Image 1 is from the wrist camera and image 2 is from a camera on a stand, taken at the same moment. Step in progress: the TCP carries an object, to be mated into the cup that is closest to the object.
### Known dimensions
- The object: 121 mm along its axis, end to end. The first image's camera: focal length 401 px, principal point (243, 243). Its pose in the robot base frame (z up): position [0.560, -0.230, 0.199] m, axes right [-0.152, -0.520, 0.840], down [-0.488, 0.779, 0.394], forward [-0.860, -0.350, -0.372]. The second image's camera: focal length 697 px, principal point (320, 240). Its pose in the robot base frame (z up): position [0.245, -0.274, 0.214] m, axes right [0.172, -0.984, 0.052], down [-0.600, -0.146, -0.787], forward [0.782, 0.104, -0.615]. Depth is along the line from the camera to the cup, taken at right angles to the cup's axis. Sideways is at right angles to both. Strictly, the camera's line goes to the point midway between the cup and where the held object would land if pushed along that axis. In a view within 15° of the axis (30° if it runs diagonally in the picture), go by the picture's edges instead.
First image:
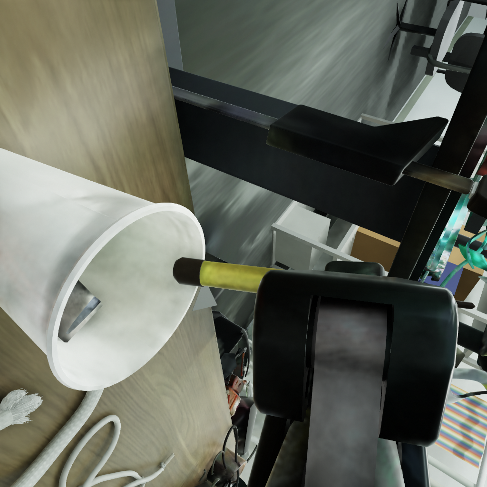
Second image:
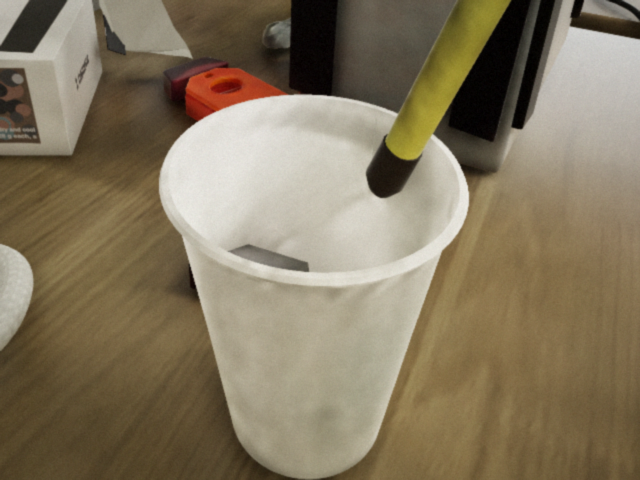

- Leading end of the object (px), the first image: (176, 270)
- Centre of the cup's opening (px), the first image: (142, 300)
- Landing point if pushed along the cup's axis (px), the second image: (380, 192)
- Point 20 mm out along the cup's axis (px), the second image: (316, 107)
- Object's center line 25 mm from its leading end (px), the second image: (422, 110)
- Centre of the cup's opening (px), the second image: (312, 171)
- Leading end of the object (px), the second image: (380, 187)

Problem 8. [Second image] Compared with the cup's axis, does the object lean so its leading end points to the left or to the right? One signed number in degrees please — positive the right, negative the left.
-18

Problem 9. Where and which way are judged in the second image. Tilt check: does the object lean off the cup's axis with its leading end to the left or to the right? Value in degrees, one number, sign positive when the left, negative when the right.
+18
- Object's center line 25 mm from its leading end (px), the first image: (229, 278)

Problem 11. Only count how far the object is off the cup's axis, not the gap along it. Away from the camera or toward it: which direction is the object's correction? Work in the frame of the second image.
Away from the camera.

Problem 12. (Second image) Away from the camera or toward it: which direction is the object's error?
Toward the camera.
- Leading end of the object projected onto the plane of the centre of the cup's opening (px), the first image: (173, 269)

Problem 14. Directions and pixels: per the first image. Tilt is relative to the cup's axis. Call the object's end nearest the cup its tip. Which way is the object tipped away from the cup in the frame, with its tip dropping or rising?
dropping
